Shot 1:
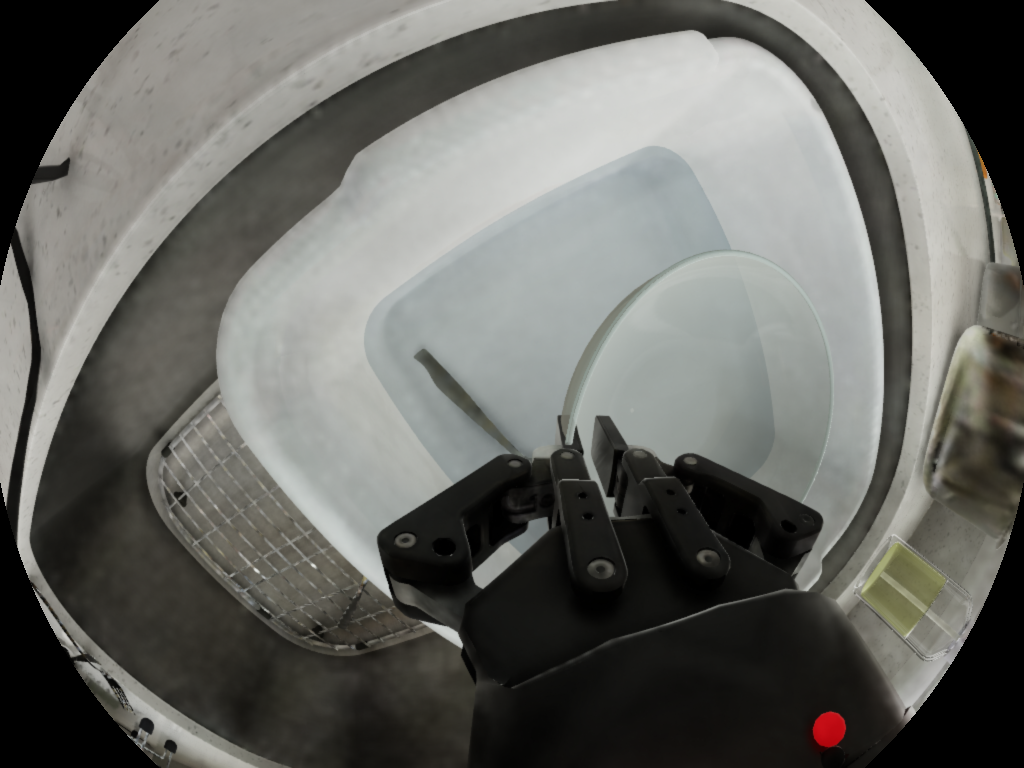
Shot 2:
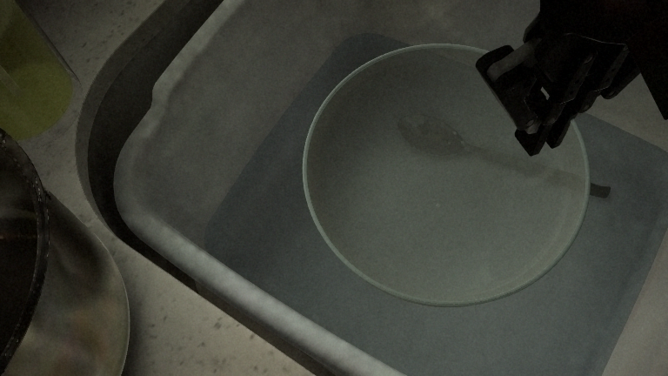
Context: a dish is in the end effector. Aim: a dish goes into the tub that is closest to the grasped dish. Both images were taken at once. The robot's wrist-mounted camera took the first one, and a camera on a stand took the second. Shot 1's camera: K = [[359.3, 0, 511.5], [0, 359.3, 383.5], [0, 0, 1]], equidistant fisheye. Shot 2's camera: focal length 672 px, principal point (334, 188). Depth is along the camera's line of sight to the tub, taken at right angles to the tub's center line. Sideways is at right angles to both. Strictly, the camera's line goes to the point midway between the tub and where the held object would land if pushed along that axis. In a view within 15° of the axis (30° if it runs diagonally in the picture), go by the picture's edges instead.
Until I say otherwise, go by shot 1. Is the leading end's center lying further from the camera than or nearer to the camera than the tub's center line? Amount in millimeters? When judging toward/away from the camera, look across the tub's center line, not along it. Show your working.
Shot 1: leading end at (669, 412), tub at (640, 414)
Shot 2: leading end at (435, 201), tub at (436, 201)
Let g be the gap along the axis, d the offset away from shot 1's camera, and s the offset downward in shot 1
s ≈ -12.6 mm
In shot 1 it looks 15.0 mm out along the axis: 0.6 g + 0.8 d + 0.03 s = 15.0
In shot 2 it looks -0.8 mm across the axis (right is positive): -1.0 d + 0.03 s = -0.8
Solving: g = 25.1 mm, d = 0.4 mm
=> Further, 0.4 mm
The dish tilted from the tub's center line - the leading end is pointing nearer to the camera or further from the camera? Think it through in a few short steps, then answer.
Leading end at (669, 412)
50 mm back along its center line: (719, 434)
If it were straight, that would be at (718, 445)
The difference has a component of 4.6 px nearer to the camera
At about 1.18 px/mm, that's 4.6 / 1.18 = 3.9 mm
Its rear end leans asin(3.9 / 50) = 4° that way, so its leading end points further from the camera
=> Further
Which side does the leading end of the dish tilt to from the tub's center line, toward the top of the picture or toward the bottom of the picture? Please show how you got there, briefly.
Leading end at (669, 412)
50 mm back along its center line: (719, 434)
If it were straight, that would be at (718, 445)
The difference has a component of 9.0 px toward the top of the picture
At about 1.88 px/mm, that's 9.0 / 1.88 = 4.8 mm
Its rear end leans asin(4.8 / 50) = 6° that way, so its leading end points toward the bottom of the picture
=> Down
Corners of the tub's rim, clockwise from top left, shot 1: (327, 336), (682, 125), (790, 452), (575, 612)
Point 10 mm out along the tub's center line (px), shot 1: (647, 419)
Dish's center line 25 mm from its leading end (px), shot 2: (438, 188)
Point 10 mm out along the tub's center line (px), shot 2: (436, 195)
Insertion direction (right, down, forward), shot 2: [0.11, 0.47, 0.88]
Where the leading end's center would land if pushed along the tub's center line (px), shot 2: (434, 215)
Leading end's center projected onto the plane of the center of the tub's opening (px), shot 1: (650, 400)
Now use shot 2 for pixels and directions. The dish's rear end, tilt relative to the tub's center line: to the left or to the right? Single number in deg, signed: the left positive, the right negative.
-4
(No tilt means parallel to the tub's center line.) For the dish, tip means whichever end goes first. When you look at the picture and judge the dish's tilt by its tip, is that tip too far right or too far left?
The tip is too far left.
